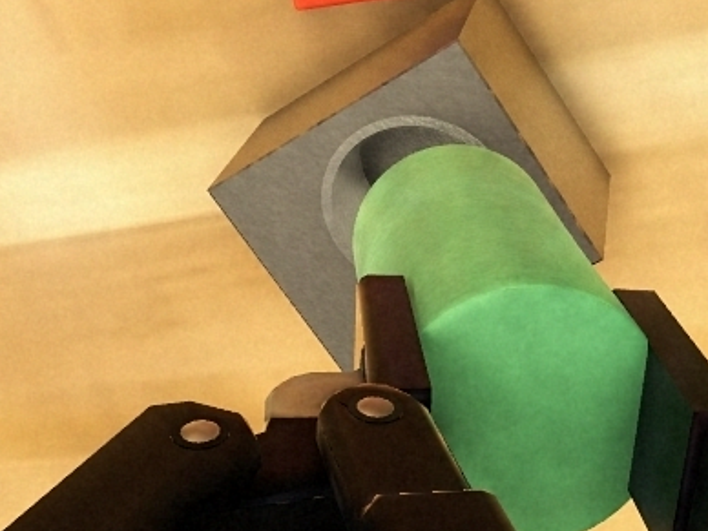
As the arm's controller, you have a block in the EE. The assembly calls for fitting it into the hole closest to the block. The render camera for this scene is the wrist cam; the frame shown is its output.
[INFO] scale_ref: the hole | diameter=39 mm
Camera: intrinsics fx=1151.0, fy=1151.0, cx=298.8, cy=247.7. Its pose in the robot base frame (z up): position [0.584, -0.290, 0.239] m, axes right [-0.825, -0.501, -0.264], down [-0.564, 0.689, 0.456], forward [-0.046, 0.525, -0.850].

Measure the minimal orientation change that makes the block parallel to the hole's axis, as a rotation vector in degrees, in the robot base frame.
[-15, 8, 0]

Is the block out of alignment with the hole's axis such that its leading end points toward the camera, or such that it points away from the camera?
away

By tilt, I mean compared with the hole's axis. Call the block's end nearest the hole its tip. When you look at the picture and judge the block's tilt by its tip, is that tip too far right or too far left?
The tip is too far left.

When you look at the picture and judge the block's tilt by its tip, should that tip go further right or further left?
The tip should go further right.

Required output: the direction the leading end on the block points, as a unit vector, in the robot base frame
[0.15, 0.27, -0.95]

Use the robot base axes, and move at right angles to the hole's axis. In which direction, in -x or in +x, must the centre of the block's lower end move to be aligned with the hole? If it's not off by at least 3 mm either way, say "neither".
+x

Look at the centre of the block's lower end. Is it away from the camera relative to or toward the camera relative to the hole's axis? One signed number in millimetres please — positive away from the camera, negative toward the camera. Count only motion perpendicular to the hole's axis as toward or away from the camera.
-13

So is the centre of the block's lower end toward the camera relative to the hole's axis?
yes

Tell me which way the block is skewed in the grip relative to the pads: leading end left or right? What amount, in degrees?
0.2° right

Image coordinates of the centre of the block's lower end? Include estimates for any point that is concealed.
(451, 239)

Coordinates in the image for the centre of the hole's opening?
(415, 207)

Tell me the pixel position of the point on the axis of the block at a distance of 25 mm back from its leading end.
(469, 286)

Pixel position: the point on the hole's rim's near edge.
(443, 131)

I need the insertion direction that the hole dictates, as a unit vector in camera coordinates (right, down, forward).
[0.26, -0.46, 0.85]

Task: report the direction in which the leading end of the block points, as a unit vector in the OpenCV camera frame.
[0.00, -0.33, 0.94]

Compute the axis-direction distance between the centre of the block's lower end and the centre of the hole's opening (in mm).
33

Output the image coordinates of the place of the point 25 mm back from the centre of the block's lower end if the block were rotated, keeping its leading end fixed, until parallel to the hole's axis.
(429, 303)

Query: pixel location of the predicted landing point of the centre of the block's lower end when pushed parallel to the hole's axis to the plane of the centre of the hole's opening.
(474, 170)

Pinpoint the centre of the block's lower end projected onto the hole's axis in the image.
(386, 277)
